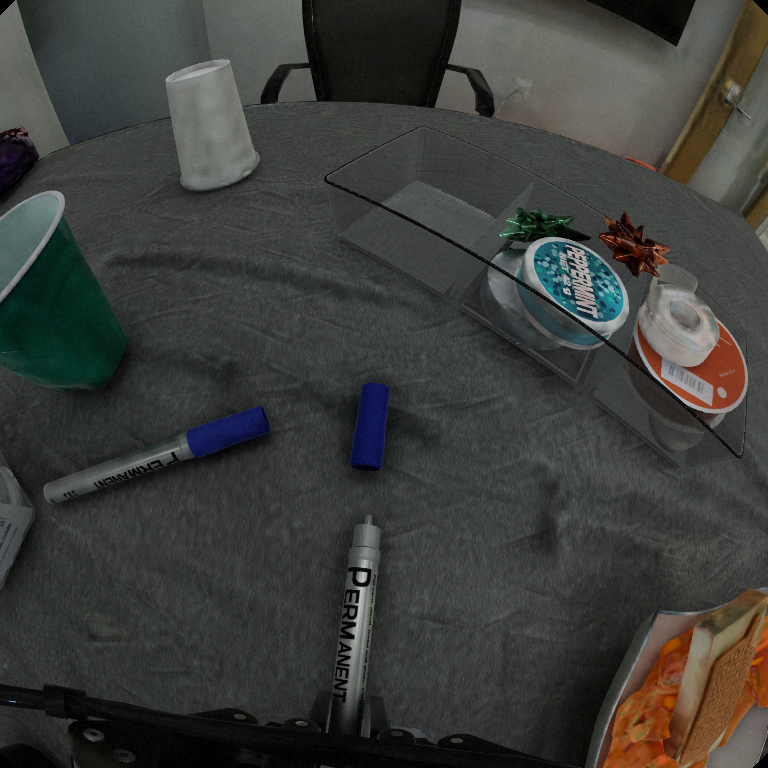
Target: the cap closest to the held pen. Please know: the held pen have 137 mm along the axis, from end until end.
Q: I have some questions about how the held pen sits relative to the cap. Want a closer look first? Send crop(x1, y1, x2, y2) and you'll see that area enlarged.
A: crop(280, 450, 460, 630)
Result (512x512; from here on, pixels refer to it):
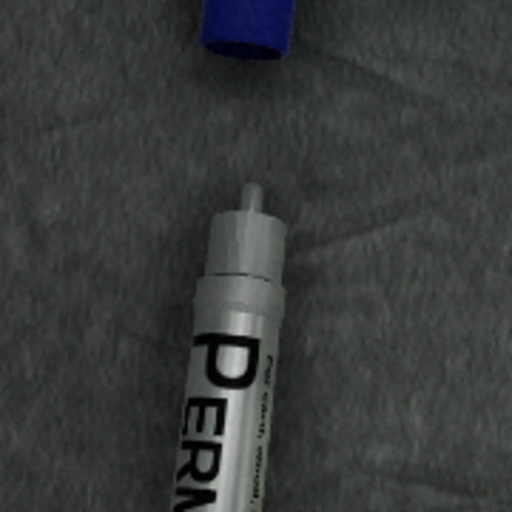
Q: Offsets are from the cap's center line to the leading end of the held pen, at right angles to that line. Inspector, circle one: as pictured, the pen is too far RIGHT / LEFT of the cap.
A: Right
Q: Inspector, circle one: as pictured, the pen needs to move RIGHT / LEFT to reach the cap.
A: Left
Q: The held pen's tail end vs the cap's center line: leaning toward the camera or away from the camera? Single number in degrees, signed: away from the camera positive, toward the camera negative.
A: -16
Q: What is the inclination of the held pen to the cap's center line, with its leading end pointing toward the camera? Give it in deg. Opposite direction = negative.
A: -16
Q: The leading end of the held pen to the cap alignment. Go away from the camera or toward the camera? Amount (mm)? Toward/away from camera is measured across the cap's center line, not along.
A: Unclear from this view: somewhere between 3 mm toward and 8 mm away. I'd look again from closer, or from another side.
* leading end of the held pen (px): (253, 182)
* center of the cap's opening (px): (243, 50)
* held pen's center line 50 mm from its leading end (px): (221, 463)
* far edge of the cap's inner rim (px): (242, 58)
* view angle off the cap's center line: 78°
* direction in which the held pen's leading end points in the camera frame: [0.09, -0.75, 0.66]
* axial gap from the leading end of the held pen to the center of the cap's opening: 24 mm
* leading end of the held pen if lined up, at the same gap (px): (227, 180)
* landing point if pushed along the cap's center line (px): (269, 52)
